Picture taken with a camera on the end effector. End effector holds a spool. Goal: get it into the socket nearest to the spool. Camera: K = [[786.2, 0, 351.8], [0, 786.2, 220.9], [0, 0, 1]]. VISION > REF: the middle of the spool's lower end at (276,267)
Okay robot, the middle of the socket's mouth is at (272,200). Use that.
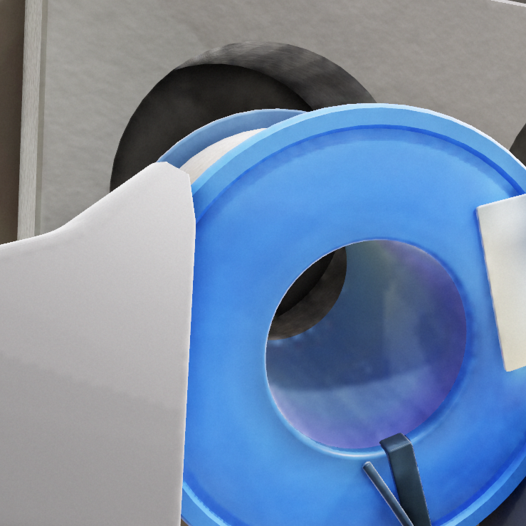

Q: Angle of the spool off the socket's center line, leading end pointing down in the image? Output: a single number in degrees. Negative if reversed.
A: -7

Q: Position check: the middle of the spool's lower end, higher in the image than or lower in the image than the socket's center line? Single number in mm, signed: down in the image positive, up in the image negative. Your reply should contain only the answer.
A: 10.3

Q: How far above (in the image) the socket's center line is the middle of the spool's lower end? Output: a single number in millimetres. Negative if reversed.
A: -10.3

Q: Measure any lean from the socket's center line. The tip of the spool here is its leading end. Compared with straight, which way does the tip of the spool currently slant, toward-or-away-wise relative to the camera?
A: Away from the camera

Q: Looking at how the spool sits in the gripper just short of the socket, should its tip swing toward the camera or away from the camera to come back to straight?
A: Its tip should swing 6° toward the camera.

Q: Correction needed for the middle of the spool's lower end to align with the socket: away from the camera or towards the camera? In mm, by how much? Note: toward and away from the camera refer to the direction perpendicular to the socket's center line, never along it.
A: 2.6 mm away
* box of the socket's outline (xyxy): [109, 41, 408, 357]
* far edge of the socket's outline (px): (406,220)
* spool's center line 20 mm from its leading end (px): (314,299)
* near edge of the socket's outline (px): (110,177)
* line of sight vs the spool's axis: 18°
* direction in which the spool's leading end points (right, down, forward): [-0.33, -0.15, 0.93]
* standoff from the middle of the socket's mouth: 12.1 mm
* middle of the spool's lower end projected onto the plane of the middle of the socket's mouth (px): (249,261)
